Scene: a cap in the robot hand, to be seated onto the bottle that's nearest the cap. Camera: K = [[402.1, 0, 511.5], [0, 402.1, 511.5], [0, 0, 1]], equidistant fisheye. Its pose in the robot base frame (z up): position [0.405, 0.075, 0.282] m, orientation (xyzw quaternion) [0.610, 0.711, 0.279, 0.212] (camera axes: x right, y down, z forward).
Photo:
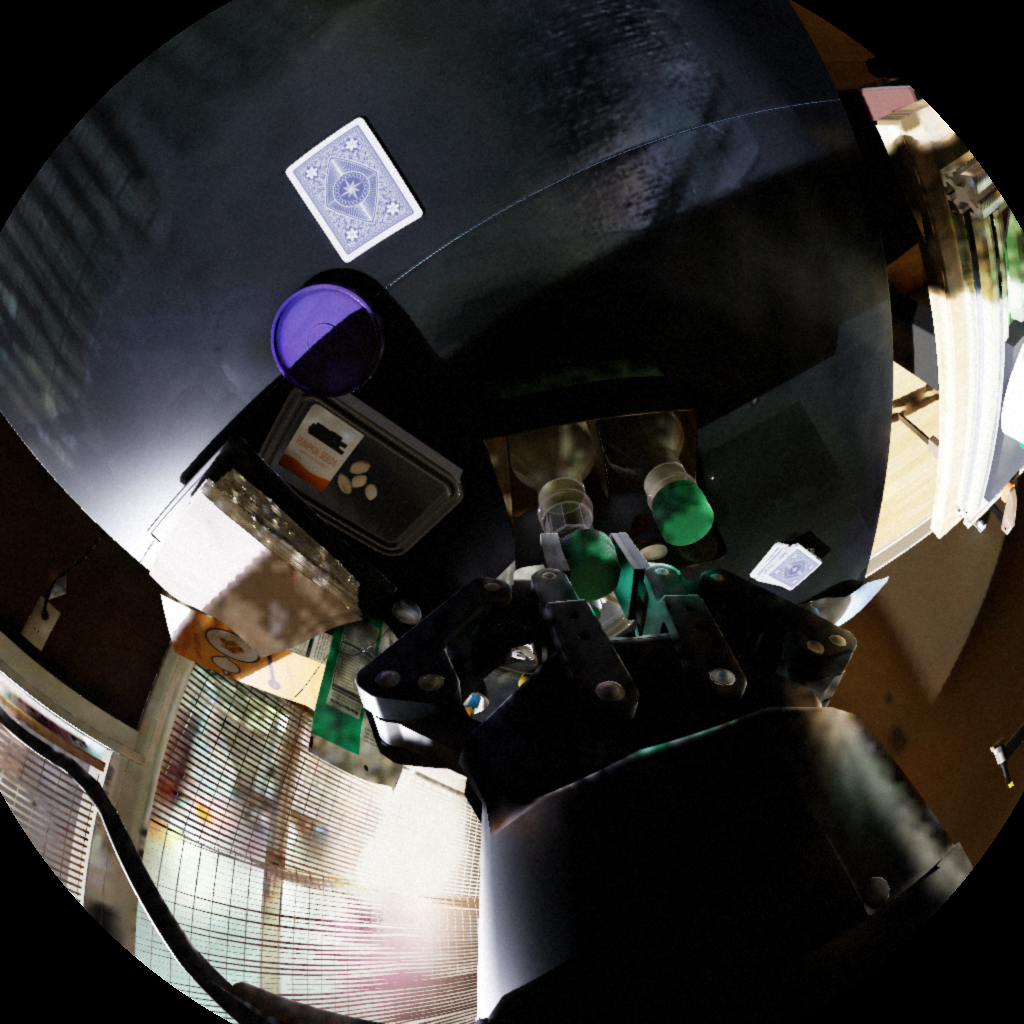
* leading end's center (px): (584, 552)
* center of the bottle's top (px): (571, 541)
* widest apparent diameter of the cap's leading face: 59 px
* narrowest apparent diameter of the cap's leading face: 44 px
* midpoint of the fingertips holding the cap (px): (582, 553)
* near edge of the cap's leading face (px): (579, 529)
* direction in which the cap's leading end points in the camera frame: [-0.01, -0.56, 0.83]
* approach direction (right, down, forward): [-0.04, -0.65, 0.75]
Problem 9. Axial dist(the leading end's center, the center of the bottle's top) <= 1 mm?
no
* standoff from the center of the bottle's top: 4.7 mm
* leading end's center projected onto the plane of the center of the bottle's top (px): (582, 544)
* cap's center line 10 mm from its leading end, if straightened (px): (588, 570)
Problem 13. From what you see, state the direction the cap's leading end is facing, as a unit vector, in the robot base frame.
[0.11, 0.04, -0.99]
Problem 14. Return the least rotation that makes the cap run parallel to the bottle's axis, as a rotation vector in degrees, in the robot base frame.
[-3, 6, 0]
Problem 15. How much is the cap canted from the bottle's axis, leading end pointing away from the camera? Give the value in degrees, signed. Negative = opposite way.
7
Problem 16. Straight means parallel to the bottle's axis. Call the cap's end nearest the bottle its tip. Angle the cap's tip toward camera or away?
toward
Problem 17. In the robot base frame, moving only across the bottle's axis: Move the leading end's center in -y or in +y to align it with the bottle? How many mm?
5.4 mm -y
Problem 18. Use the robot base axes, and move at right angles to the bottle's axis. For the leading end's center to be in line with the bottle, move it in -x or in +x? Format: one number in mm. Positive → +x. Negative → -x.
-1.4
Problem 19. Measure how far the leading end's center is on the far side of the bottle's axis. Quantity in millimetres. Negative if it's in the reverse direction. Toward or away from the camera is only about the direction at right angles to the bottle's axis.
3.5
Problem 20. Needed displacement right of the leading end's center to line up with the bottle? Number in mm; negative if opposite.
-4.3
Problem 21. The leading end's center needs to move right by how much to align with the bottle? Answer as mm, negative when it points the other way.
-4.3
